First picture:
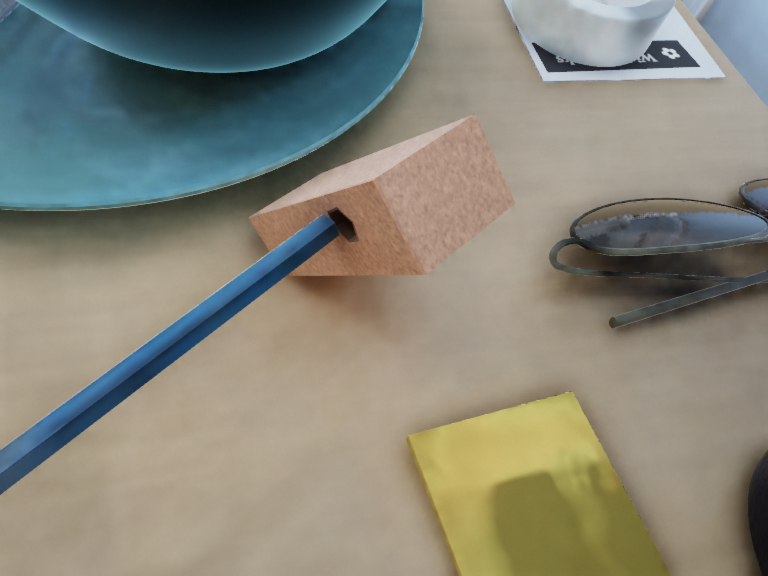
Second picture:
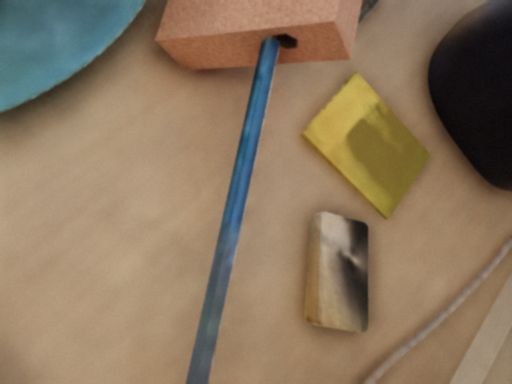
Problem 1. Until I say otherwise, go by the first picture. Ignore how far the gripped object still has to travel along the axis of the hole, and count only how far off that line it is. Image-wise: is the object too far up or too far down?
Too far up
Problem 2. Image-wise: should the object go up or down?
Down
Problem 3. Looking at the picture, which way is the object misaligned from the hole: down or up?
Up
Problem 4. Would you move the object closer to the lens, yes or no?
Yes
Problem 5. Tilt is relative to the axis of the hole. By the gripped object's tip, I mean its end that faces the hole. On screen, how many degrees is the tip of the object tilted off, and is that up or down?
3°, up
